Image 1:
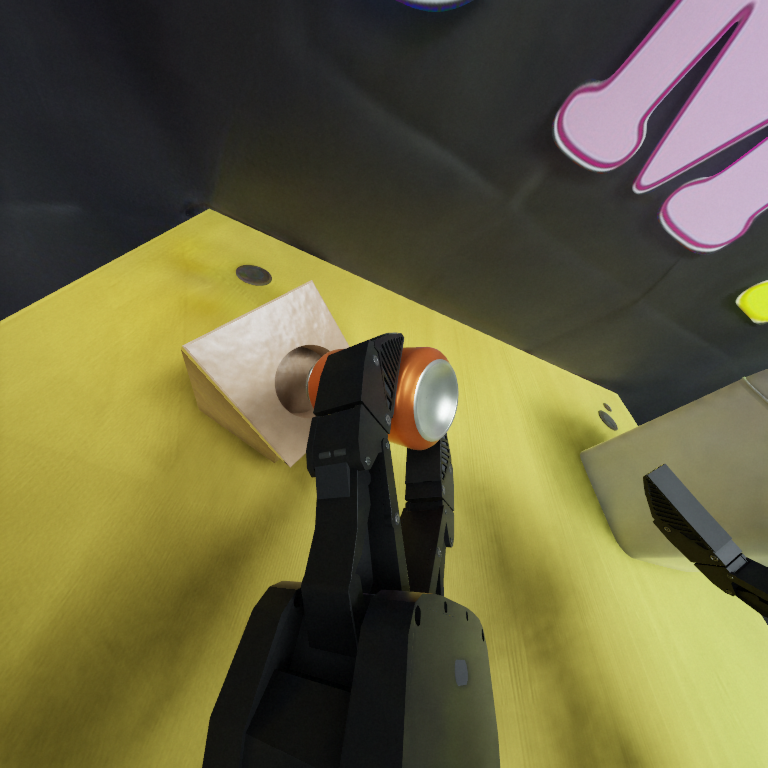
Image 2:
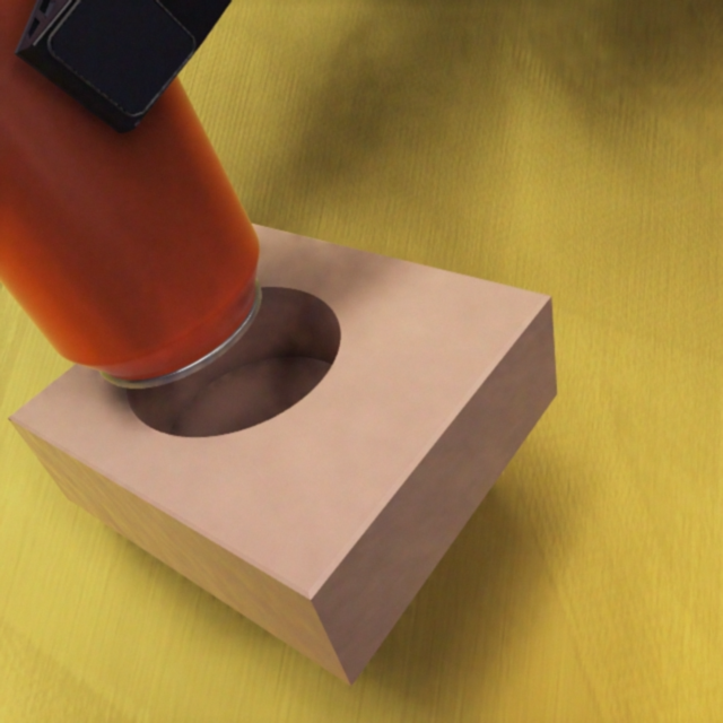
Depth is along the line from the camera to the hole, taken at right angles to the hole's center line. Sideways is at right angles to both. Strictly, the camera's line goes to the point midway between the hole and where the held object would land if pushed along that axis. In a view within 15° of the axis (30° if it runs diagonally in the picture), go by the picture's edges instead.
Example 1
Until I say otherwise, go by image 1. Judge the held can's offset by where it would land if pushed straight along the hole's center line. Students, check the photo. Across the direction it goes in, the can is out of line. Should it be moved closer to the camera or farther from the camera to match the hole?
Closer
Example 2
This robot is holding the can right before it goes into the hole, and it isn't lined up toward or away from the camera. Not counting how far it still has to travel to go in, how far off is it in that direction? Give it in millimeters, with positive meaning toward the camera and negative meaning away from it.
-11.5 mm
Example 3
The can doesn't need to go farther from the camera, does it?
No, it doesn't.
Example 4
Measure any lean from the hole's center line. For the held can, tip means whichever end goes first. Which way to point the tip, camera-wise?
Away from the camera.
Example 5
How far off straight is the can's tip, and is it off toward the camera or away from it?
6.6°, toward the camera
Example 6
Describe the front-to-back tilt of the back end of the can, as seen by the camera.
Leaning away from the camera
